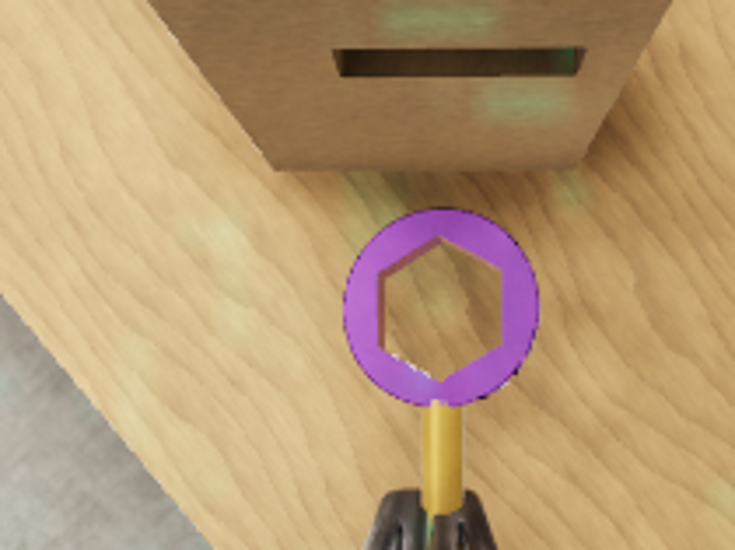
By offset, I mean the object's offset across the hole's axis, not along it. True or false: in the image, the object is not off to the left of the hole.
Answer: False
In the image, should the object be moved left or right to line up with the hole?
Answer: Right
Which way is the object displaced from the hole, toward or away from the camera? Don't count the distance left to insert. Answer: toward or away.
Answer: away
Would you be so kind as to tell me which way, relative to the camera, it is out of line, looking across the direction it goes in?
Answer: Away from the camera
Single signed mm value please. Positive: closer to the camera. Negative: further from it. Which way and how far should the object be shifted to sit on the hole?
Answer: 9.2
